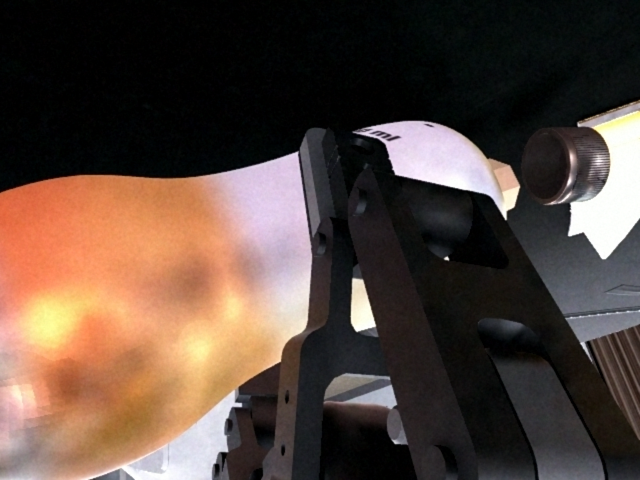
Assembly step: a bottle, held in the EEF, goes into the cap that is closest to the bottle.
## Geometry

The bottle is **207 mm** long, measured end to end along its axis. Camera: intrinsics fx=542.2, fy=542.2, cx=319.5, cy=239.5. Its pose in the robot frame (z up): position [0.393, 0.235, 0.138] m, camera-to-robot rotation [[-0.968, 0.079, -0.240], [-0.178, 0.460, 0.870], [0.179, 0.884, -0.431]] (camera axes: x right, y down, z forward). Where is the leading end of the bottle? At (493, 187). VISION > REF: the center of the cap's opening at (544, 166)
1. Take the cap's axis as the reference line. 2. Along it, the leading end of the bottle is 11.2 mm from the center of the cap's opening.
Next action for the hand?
Tilt the bottle's rear end 8° up in the image and 26° away from the camera, pivoting on its leading end. Move the bottle 0.77 cm up in the image and 1.96 cm toward the camera. Then push it straight in.
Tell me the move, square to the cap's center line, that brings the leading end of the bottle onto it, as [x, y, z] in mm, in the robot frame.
[0.0, -20.7, 4.0]
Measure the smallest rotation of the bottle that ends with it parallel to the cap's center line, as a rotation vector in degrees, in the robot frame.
[0, 21, 18]
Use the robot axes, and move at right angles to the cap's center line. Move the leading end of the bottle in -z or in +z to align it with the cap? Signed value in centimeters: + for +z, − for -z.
+0.40
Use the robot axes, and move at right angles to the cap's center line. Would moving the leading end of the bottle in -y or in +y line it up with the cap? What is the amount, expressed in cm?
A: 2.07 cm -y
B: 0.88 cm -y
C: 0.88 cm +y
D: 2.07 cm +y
A
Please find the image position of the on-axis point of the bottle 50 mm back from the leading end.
(420, 210)
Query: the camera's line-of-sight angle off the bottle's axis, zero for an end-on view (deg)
33°
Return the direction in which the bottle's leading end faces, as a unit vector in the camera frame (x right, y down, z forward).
[0.75, -0.23, 0.62]
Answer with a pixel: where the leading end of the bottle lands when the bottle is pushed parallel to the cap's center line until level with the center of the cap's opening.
(516, 186)
